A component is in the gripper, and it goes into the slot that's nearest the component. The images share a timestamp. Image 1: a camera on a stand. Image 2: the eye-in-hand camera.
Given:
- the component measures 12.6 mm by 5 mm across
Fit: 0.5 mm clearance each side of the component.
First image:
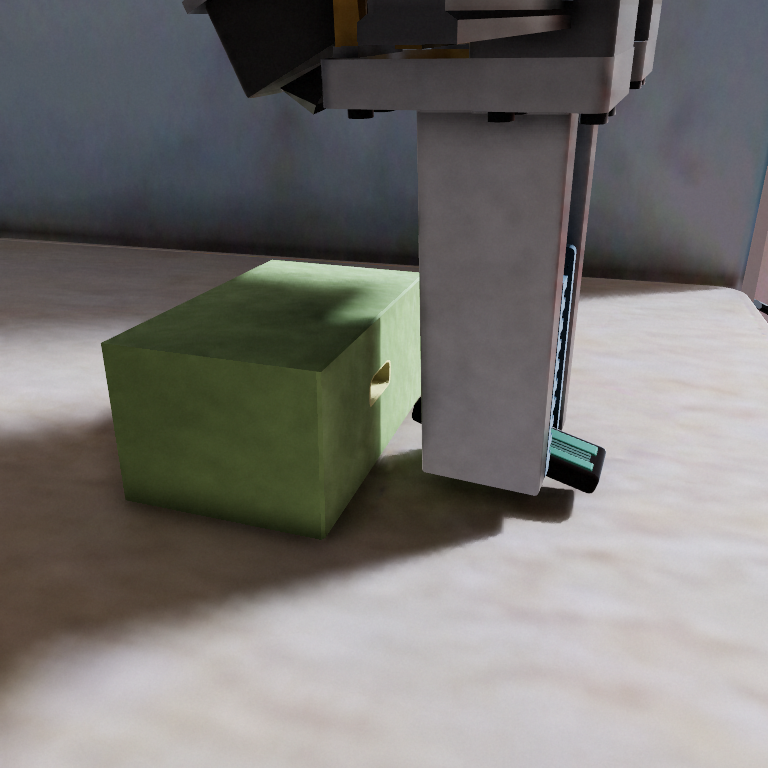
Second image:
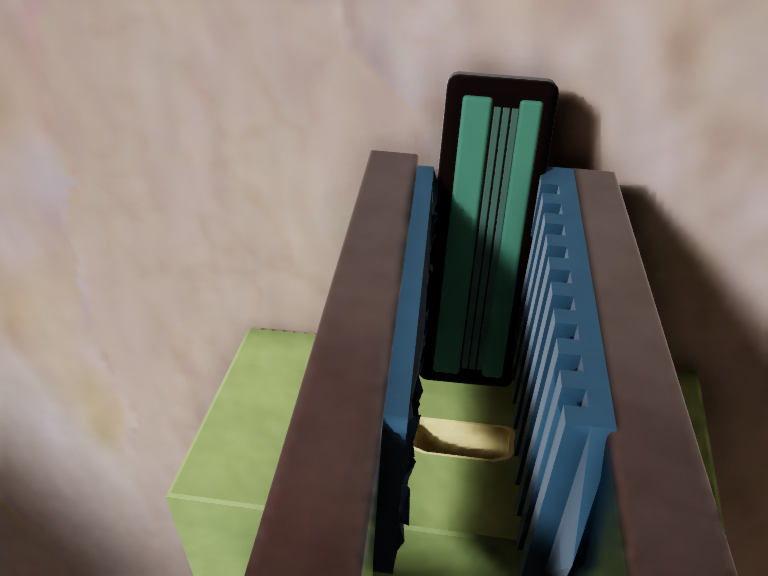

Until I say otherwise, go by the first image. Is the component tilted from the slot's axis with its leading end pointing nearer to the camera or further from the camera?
Nearer
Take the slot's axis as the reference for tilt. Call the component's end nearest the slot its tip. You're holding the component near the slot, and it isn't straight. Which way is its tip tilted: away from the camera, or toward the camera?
toward
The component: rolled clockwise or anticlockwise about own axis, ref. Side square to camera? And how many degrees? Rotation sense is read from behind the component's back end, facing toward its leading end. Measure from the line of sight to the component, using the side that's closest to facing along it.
Anticlockwise, 34 degrees
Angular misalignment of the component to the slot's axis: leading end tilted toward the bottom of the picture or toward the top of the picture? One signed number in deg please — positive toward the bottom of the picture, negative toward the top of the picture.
-14
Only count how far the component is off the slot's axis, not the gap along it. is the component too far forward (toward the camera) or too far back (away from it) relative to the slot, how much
too far back, 1 mm
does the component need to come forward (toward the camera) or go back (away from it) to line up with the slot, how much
forward, 1 mm
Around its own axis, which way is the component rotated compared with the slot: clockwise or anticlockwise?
Anticlockwise
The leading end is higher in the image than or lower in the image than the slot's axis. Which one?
Lower
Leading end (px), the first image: (421, 398)
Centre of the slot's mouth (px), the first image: (380, 381)
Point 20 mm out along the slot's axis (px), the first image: (470, 393)
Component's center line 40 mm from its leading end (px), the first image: (600, 472)
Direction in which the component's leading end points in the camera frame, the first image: [-0.90, -0.37, 0.23]
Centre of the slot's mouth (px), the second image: (460, 438)
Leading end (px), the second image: (464, 377)
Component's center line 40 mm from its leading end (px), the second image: (503, 76)
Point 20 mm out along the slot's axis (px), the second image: (462, 331)
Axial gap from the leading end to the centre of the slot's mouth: 9 mm
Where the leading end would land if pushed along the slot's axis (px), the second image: (463, 425)
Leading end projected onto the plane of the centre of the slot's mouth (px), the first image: (380, 392)
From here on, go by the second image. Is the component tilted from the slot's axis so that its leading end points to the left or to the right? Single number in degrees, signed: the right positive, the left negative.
-5
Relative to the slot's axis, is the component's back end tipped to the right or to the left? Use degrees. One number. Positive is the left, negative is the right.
-5
